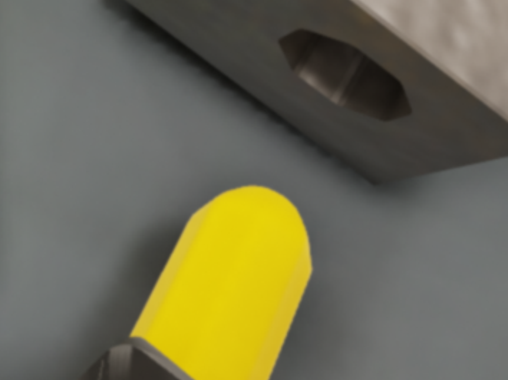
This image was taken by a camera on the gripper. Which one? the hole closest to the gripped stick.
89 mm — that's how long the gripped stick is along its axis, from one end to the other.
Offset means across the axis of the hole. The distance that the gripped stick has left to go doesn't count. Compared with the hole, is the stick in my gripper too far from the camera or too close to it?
It's too far from the camera.

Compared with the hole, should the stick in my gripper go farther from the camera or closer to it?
It should go closer to the camera.

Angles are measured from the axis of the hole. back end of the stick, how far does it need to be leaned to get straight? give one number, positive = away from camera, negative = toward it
+21°

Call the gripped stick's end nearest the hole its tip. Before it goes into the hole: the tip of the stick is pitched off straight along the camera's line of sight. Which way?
Away from the lens

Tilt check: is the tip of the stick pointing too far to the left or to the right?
left

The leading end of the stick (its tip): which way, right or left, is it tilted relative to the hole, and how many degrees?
Left, 4°

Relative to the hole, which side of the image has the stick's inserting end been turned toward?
Left
